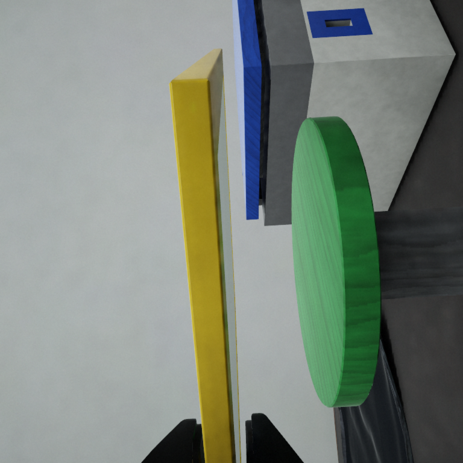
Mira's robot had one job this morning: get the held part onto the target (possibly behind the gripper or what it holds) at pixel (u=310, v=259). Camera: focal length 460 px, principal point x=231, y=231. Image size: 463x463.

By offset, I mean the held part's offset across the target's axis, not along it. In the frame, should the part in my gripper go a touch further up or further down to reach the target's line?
up
